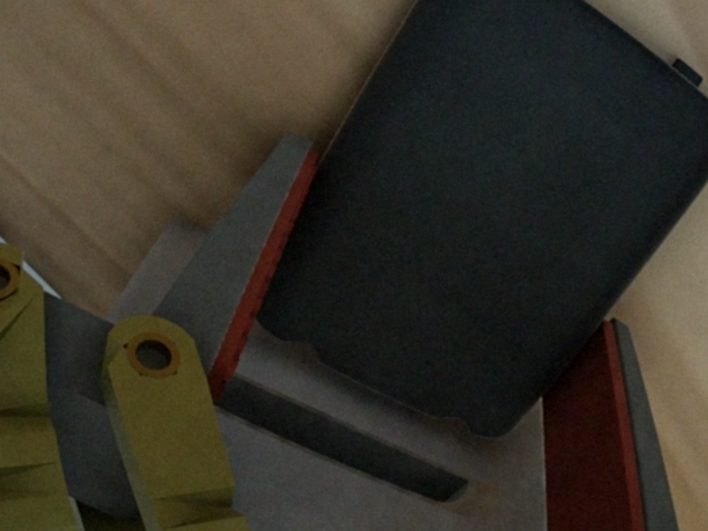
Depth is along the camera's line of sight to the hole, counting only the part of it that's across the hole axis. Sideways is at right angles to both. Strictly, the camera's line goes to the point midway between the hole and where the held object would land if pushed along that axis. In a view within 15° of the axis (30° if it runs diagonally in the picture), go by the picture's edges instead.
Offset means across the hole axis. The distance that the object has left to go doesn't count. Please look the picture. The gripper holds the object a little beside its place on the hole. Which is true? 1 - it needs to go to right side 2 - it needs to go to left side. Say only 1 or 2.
2

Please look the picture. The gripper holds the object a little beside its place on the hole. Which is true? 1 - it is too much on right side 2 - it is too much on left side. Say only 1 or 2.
1

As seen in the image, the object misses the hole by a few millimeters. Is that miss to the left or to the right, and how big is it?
To the right, 3.0 mm

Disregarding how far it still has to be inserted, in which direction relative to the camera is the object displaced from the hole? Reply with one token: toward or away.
away

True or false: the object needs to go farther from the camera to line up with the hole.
False

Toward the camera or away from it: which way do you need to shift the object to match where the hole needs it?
Toward

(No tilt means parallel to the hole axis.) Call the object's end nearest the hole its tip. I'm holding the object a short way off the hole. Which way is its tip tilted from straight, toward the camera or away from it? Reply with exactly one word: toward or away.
toward
